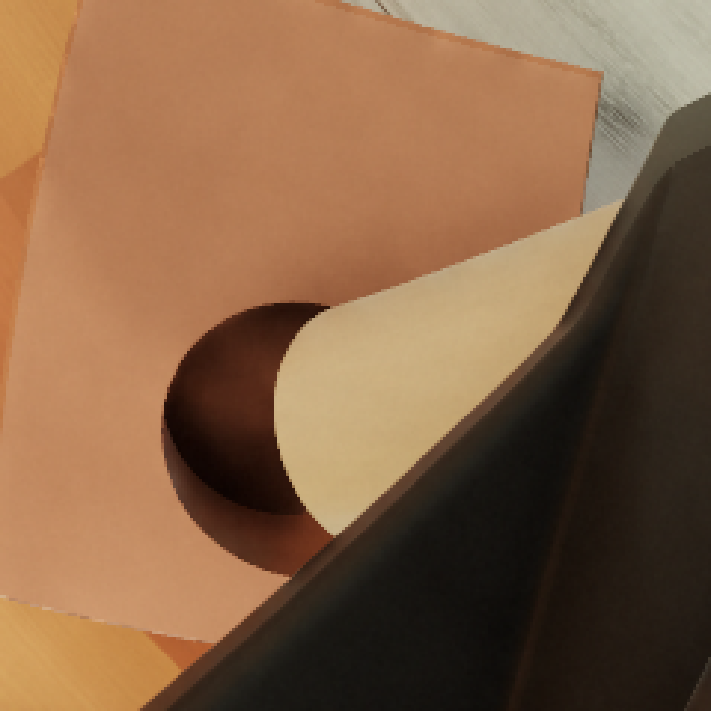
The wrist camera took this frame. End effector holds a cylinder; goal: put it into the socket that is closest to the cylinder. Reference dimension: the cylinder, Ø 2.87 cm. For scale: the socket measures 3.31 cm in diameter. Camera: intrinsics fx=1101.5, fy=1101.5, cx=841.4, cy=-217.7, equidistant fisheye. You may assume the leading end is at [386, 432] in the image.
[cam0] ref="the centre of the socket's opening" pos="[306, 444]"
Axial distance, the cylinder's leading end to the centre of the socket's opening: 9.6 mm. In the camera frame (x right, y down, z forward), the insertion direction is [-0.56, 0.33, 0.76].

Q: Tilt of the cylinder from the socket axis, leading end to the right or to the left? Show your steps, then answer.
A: Leading end at [386, 432]
10 mm back along its center line: [446, 419]
If it were straight, that would be at [406, 453]
The difference has a component of 43.6 px to the right
At about 9.82 px/mm, that's 43.6 / 9.82 = 4.4 mm
Its rear end leans asin(4.4 / 10) = 26° that way, so its leading end points to the left
Answer: Left
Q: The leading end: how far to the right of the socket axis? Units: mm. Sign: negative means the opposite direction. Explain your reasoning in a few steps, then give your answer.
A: Leading end at [386, 432], socket at [306, 444]
Gap along the axis ≈ 9.6 mm
Pushed straight in, it lands at [369, 415]
Its miss has a component of 63.1 px to the right
Scale that way ≈ 8.67 px/mm
Offset = 63.1 / 8.67 = 7.3 mm
Answer: 7.3
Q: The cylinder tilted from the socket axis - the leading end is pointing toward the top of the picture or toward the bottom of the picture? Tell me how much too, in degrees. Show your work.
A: Leading end at [386, 432]
10 mm back along its center line: [446, 419]
If it were straight, that would be at [406, 453]
The difference has a component of 31.7 px toward the top of the picture
At about 9.52 px/mm, that's 31.7 / 9.52 = 3.3 mm
Its rear end leans asin(3.3 / 10) = 19° that way, so its leading end points toward the bottom of the picture
Answer: 19° down
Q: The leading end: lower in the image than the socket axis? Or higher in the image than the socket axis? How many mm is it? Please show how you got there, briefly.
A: Leading end at [386, 432], socket at [306, 444]
Gap along the axis ≈ 9.6 mm
Pushed straight in, it lands at [369, 415]
Its miss has a component of 33.0 px toward the top of the picture
Scale that way ≈ 8.36 px/mm
Offset = 33.0 / 8.36 = 3.9 mm
Answer: 3.9 mm higher
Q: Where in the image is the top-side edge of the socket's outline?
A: [309, 303]
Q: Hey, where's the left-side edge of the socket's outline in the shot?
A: [160, 430]
